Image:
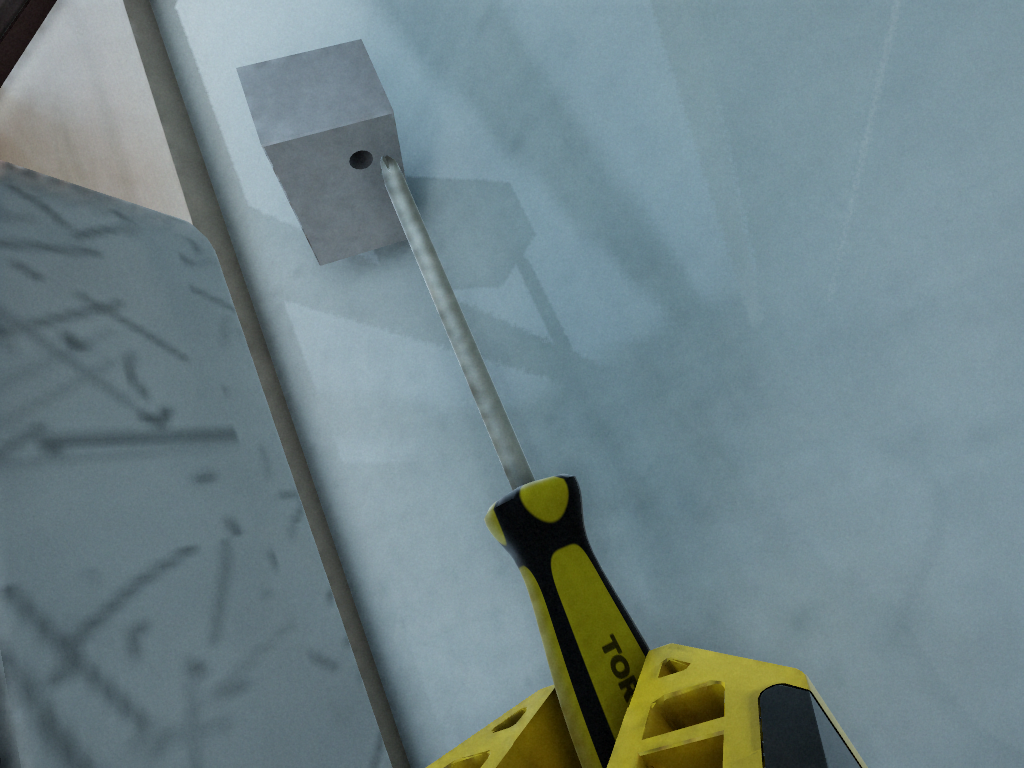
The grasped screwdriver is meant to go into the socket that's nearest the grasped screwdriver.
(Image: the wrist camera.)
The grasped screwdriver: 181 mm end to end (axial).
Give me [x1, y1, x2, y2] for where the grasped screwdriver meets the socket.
[300, 80, 460, 240]
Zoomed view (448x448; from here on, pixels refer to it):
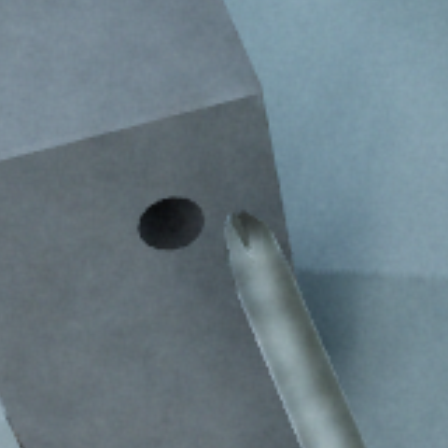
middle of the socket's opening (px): (171, 224)
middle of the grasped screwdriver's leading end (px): (236, 216)
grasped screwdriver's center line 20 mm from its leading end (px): (308, 387)
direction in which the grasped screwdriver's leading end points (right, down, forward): [-0.39, -0.87, 0.31]
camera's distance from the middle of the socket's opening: 16.1 cm
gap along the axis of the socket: 5.4 mm
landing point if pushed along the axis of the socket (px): (218, 173)
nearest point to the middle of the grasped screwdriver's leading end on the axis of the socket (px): (188, 267)
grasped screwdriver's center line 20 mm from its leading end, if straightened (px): (307, 385)
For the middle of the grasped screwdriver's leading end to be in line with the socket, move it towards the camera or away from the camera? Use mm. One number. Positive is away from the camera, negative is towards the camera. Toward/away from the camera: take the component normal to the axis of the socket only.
3.7
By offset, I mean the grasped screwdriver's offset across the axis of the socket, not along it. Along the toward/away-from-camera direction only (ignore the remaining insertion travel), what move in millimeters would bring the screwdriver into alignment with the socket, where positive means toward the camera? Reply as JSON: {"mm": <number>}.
{"mm": -3.7}
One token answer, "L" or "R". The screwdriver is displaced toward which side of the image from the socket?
R
